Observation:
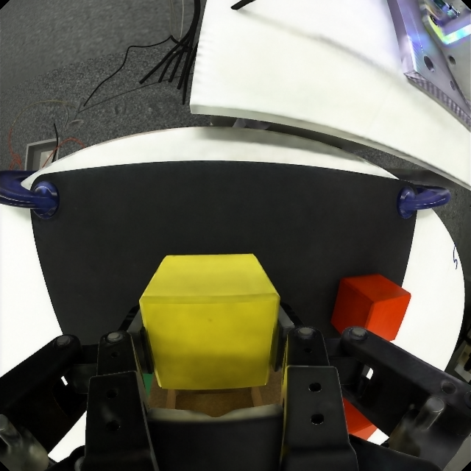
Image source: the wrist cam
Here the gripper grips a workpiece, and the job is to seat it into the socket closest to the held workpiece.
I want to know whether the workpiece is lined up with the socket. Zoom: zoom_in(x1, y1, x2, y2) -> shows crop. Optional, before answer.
zoom_in(130, 211, 390, 471)
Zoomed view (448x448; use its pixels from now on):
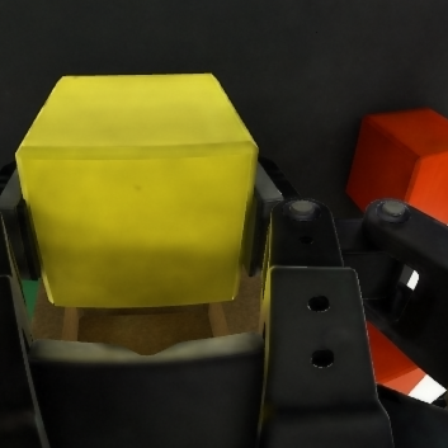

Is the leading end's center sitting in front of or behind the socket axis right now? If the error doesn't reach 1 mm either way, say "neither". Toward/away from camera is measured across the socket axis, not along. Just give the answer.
behind

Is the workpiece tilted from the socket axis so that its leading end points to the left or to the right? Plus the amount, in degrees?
right, 1°

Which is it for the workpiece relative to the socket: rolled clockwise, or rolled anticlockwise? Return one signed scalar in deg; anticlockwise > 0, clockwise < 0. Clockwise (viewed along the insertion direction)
-1

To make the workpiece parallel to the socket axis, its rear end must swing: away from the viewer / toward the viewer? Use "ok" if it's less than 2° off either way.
ok

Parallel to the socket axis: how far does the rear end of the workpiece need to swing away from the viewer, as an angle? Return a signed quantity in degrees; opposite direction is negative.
-1

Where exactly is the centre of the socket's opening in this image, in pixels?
(144, 330)

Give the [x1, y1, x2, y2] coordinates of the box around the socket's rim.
[55, 269, 245, 399]

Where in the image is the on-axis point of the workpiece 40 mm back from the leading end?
(135, 136)

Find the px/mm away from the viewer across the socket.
2.4

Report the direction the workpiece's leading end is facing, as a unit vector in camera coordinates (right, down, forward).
[-0.01, 0.97, 0.22]

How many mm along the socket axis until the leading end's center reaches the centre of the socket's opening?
25.3 mm

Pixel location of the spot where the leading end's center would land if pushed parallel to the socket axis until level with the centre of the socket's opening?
(143, 298)
